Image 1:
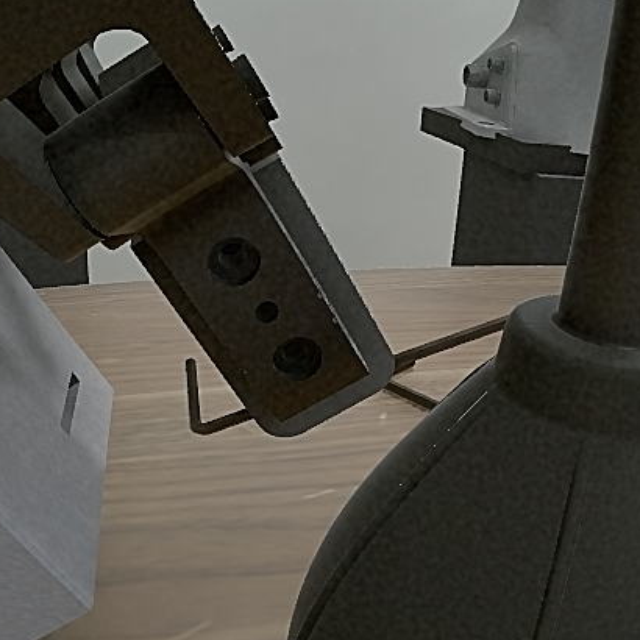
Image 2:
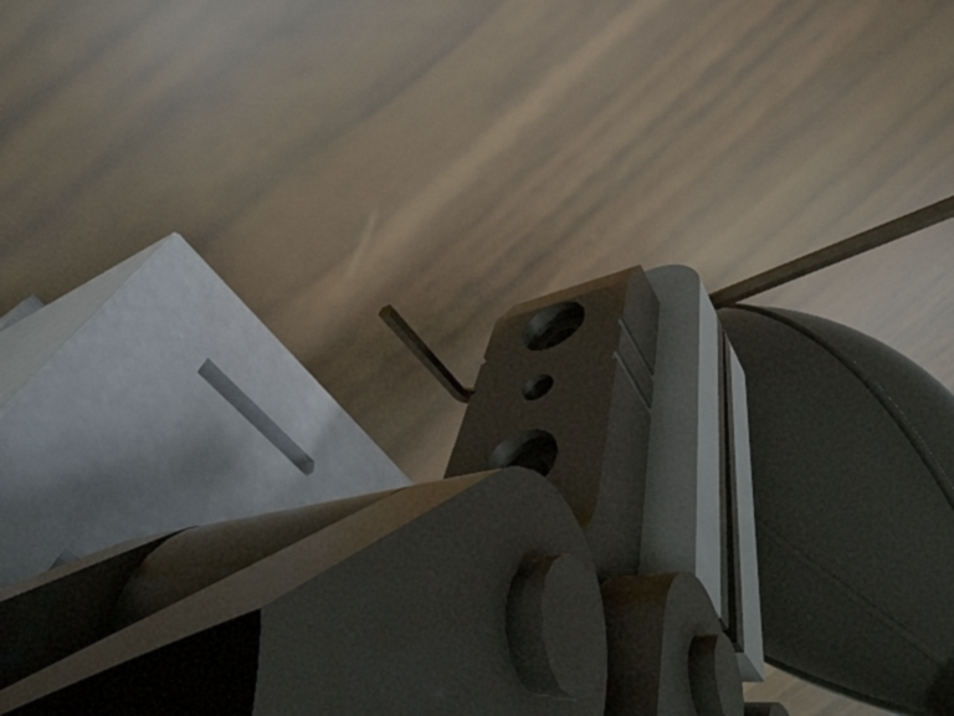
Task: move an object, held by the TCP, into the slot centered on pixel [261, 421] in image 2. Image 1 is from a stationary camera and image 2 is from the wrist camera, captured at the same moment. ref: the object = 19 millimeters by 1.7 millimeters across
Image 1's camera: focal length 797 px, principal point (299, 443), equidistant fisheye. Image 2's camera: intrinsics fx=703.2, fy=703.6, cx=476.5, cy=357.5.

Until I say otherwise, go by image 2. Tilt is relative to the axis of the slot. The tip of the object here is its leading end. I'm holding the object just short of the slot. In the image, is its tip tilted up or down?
Down

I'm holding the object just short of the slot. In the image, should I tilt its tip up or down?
Up

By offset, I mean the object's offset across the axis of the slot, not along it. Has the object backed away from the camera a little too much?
Yes

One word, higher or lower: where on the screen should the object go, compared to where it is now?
lower

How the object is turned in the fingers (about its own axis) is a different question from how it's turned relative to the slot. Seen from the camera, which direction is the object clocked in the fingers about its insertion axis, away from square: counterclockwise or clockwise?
counterclockwise

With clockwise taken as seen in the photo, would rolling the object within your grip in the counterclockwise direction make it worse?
Yes

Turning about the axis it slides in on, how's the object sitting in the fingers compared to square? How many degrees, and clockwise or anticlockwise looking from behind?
10 degrees anticlockwise

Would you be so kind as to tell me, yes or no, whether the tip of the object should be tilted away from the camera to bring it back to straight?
Yes

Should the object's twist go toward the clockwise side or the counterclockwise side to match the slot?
clockwise

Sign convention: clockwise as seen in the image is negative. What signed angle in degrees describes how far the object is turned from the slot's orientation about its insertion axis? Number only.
11
